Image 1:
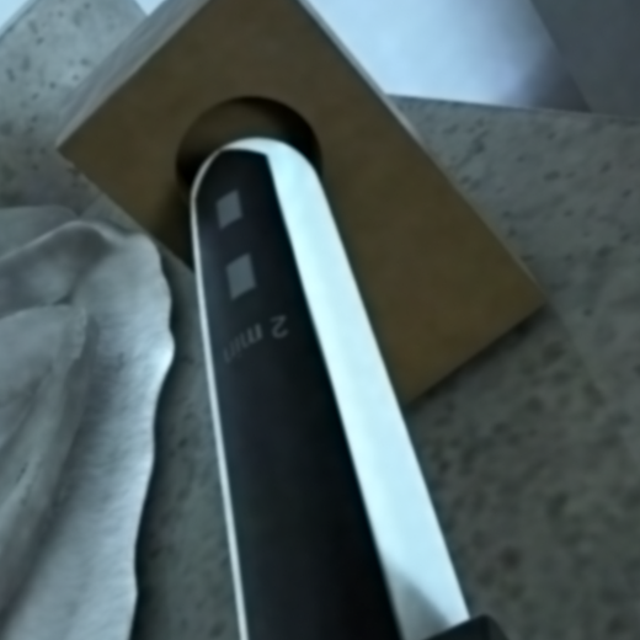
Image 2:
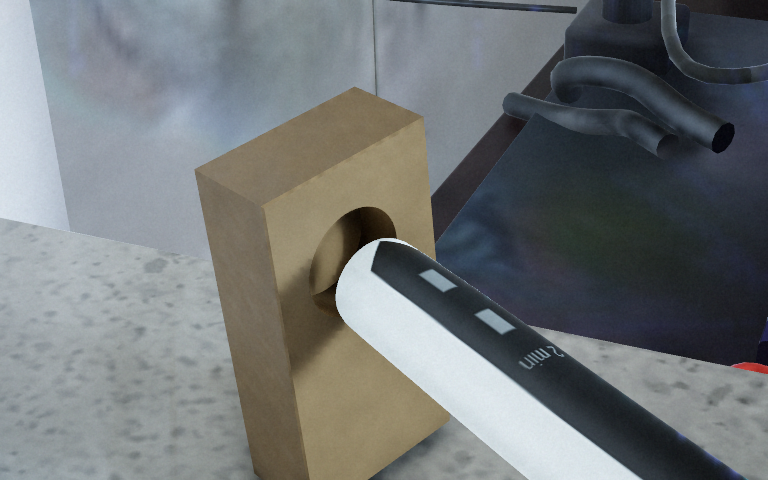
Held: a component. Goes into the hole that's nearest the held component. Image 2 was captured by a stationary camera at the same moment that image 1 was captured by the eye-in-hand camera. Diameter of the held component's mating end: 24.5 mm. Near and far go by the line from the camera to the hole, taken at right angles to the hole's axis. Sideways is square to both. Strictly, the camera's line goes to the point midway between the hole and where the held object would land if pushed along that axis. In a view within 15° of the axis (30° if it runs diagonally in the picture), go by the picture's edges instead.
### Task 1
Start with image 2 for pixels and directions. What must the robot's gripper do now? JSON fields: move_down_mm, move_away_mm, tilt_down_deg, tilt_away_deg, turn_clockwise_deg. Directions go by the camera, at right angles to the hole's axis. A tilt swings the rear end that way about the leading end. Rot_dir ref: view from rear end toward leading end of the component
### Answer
{"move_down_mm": -1.5, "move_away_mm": -0.4, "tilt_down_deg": -5, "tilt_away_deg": 0, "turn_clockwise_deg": 0}
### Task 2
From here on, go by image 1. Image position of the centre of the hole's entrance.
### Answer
(249, 169)
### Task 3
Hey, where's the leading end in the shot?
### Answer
(254, 192)
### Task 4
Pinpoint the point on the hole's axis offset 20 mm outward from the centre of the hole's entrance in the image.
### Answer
(262, 216)
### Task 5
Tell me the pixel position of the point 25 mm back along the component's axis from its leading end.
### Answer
(271, 269)
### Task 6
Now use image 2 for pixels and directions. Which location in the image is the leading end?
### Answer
(371, 279)
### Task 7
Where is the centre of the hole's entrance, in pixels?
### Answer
(354, 262)
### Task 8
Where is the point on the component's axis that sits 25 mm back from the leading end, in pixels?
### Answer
(442, 331)
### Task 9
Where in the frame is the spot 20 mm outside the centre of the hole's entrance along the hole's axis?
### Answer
(412, 295)
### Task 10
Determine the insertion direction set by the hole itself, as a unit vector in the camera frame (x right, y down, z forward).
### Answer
[-0.68, -0.36, 0.64]
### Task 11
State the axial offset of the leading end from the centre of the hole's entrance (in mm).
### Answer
6.9
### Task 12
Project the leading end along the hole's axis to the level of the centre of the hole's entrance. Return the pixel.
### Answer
(351, 268)
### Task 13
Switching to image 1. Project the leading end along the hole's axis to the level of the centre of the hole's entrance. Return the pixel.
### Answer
(250, 176)
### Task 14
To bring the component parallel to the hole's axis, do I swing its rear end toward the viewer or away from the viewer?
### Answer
Toward
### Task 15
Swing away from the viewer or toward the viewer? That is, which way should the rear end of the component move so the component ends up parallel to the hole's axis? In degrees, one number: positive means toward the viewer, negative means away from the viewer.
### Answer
+5
